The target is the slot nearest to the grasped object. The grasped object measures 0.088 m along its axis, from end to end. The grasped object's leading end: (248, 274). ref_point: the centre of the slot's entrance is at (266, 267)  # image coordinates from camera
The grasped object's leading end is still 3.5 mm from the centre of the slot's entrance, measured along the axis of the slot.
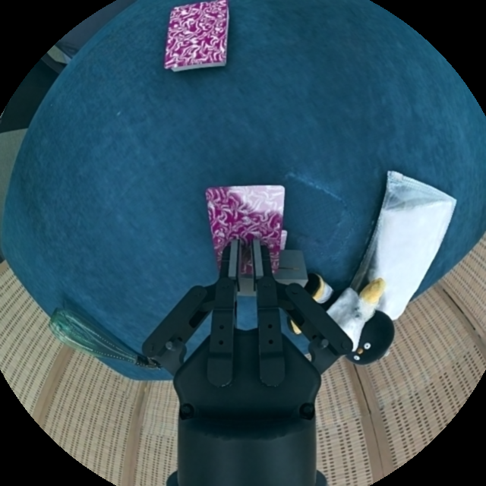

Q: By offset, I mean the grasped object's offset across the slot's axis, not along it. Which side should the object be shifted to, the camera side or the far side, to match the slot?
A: The far side, 14 mm.
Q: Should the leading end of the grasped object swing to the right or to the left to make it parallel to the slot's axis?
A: left
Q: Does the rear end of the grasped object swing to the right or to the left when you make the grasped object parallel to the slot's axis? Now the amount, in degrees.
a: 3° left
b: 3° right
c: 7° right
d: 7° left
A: c
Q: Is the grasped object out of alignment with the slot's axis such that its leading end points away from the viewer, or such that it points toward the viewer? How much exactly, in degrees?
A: toward, 10°
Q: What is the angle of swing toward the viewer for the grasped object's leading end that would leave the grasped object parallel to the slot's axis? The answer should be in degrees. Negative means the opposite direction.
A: -10
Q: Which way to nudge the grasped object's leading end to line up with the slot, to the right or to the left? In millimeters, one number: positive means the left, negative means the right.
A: -17
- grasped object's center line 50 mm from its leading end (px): (246, 230)
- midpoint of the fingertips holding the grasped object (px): (245, 252)
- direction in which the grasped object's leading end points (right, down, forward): [0.04, 0.80, 0.60]
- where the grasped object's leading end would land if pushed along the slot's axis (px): (247, 276)
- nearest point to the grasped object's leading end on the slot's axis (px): (266, 265)
